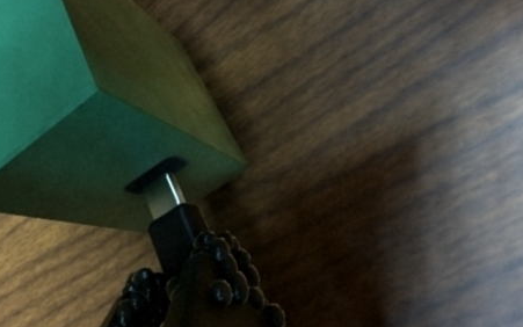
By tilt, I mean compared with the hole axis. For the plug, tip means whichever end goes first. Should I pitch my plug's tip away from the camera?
Yes.
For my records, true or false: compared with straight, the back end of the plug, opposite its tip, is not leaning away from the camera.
False
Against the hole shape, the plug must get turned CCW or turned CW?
CW
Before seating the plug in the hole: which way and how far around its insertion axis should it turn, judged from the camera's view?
clockwise 11°
